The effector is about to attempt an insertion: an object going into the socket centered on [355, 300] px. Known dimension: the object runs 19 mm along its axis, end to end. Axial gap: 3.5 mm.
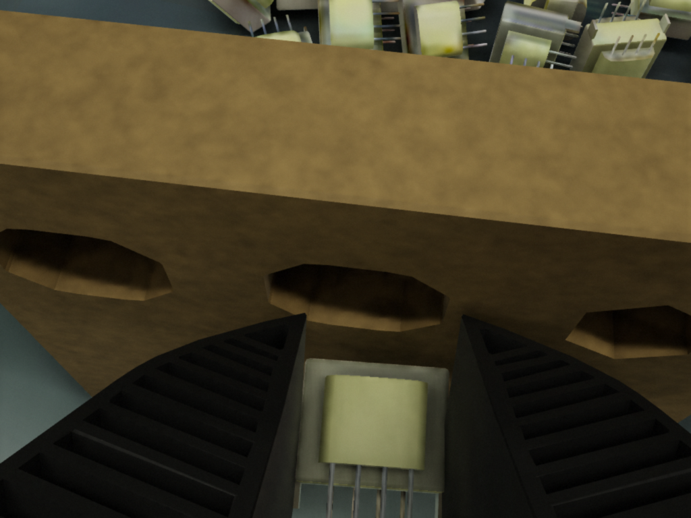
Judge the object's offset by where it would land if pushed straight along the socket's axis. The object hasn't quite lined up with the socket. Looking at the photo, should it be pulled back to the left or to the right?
It should be pulled back to the left.
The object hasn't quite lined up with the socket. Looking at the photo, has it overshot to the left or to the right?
It has overshot to the right.
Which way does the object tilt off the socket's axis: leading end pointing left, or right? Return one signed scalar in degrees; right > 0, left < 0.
-3
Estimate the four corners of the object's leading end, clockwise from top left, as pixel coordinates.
[305, 356], [450, 367], [442, 376], [307, 366]
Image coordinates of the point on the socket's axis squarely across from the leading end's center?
[351, 328]
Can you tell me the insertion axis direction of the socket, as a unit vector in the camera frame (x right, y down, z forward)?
[0.12, -0.88, 0.45]
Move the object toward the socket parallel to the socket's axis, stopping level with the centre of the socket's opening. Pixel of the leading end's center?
[379, 340]
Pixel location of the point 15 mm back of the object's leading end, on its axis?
[368, 491]
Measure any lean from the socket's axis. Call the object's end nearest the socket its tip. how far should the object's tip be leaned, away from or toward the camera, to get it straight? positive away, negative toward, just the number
+9°
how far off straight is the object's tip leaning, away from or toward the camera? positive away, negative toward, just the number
-9°
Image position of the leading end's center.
[376, 366]
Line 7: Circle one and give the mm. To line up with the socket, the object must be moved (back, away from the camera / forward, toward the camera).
Forward, toward the camera, 12 mm
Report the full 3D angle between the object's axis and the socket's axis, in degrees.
10°
